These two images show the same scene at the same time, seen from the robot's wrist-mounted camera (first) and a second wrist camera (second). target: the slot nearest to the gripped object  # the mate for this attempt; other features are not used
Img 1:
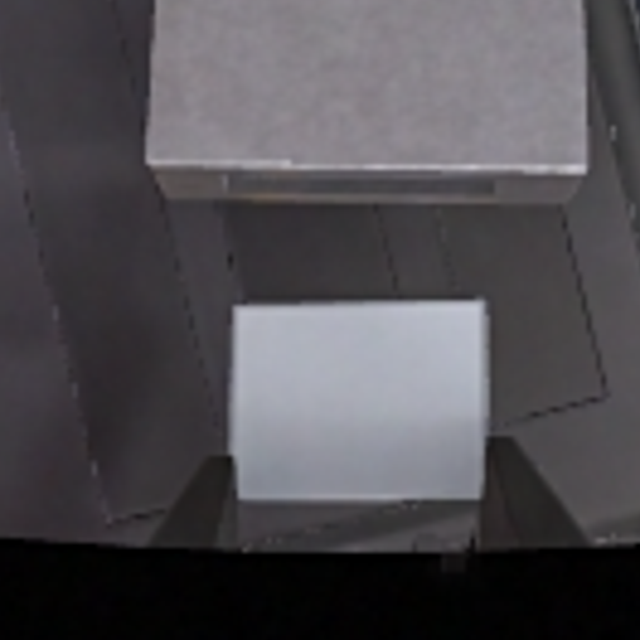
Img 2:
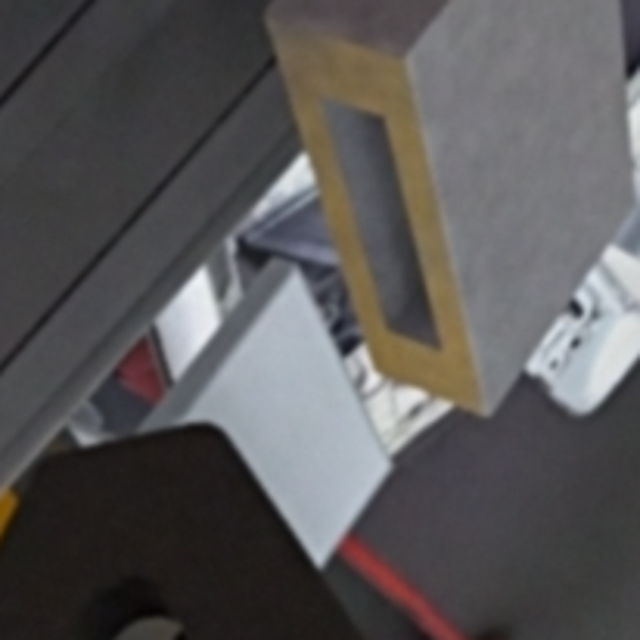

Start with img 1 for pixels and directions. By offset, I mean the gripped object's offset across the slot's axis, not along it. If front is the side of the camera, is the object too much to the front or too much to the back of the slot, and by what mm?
Too much to the front, 4 mm.
